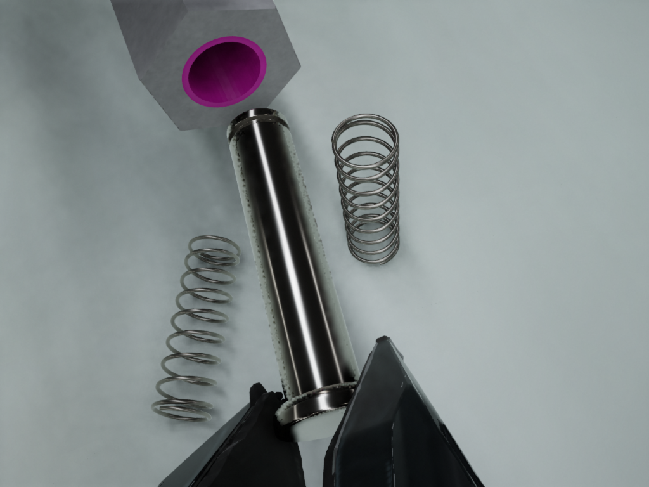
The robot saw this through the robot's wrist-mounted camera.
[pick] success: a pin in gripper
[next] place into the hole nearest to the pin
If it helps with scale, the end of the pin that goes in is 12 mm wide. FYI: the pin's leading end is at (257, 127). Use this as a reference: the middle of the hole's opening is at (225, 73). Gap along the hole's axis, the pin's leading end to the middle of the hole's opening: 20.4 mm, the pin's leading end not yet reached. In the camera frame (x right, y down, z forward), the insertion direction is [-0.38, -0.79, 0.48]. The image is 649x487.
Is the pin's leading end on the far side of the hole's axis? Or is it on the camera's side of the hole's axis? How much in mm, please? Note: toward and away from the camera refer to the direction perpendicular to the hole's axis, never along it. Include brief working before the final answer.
Leading end at (257, 127), hole at (225, 73)
Gap along the axis ≈ 20.4 mm
Pushed straight in, it lands at (224, 60)
Its miss has a component of 12.1 px towards the camera
Scale that way ≈ 3.66 px/mm
Offset = 12.1 / 3.66 = 3.3 mm
So: 3.3 mm to the camera's side
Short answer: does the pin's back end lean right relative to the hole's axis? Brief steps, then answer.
Leading end at (257, 127)
50 mm back along its center line: (319, 372)
If it were straight, that would be at (364, 354)
The difference has a component of 49.1 px left
At about 6.51 px/mm, that's 49.1 / 6.51 = 7.5 mm
Its back end leans asin(7.5 / 50) = 9° that way, so its leading end points right
So: No
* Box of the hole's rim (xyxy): [188, 42, 260, 102]
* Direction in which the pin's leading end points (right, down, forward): [-0.24, -0.84, 0.48]
